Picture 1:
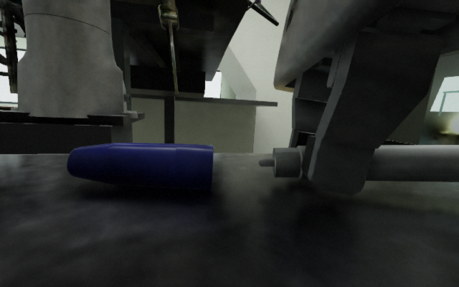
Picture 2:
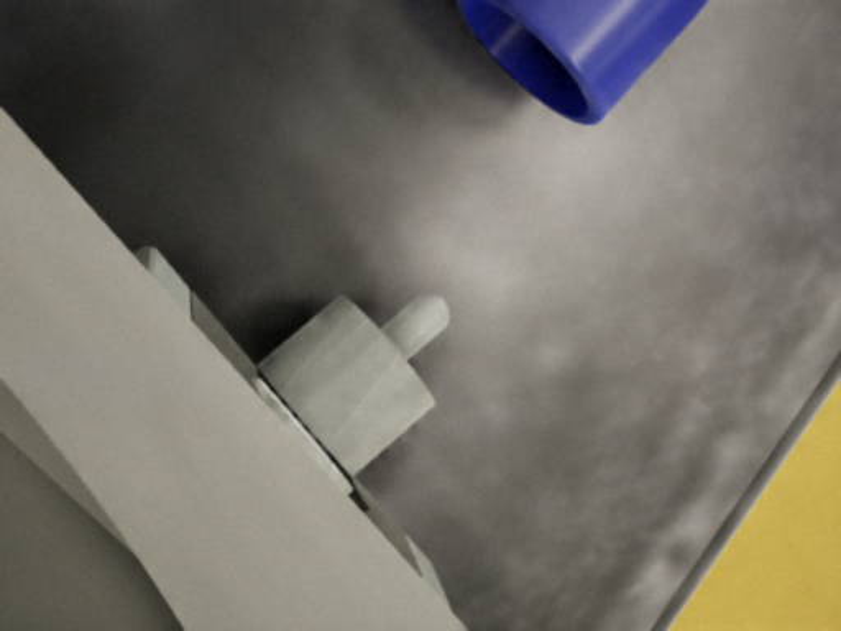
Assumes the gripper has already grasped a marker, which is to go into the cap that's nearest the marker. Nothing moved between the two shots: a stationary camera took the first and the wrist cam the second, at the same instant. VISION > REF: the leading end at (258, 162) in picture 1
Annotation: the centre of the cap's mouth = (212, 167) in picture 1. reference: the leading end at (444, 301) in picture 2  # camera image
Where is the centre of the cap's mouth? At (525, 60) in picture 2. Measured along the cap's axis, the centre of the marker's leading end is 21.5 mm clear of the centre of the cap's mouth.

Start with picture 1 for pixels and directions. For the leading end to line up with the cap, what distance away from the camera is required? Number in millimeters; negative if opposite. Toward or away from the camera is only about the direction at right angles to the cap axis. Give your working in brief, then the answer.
Picture 1: leading end at (258, 162), cap at (212, 167)
Picture 2: leading end at (444, 301), cap at (525, 60)
Let g be the gap along the axis, d the offset away from picture 1's camera, and s the offset downward in picture 1
s ≈ -2.9 mm
In picture 1 it looks 21.5 mm out along the axis: 1.0 g = 21.5
In picture 2 it looks 9.8 mm across the axis (right is positive): 0.82 d - 0.58 s = 9.8
Solving: g = 21.5 mm, d = 9.9 mm
So: -9.9

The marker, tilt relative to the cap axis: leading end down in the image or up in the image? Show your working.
Leading end at (258, 162)
50 mm back along its center line: (371, 162)
If it were straight, that would be at (357, 166)
The difference has a component of 3.7 px up in the image
At about 2.13 px/mm, that's 3.7 / 2.13 = 1.7 mm
Its rear end leans asin(1.7 / 50) = 2° that way, so its leading end points down in the image
So: Down

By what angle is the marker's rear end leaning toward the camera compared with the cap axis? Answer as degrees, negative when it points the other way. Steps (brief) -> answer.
Leading end at (258, 162)
50 mm back along its center line: (371, 162)
If it were straight, that would be at (357, 166)
The difference has a component of 16.1 px toward the camera
At about 1.66 px/mm, that's 16.1 / 1.66 = 9.7 mm
Its rear end leans asin(9.7 / 50) = 11° that way, so its leading end points away from the camera
So: +11

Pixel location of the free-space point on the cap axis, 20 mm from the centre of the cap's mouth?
(260, 168)

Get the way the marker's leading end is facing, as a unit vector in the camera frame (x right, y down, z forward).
[-0.99, 0.01, 0.10]

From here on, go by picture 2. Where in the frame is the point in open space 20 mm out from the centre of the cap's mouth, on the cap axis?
(380, 220)

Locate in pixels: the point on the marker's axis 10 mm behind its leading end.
(366, 368)

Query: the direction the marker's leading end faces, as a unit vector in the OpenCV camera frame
[0.75, -0.64, 0.15]

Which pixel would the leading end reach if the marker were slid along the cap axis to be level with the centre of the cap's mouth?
(592, 137)

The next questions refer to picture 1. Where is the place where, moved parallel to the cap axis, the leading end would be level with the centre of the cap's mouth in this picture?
(212, 160)

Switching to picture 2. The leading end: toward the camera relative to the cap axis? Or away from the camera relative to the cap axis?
Away
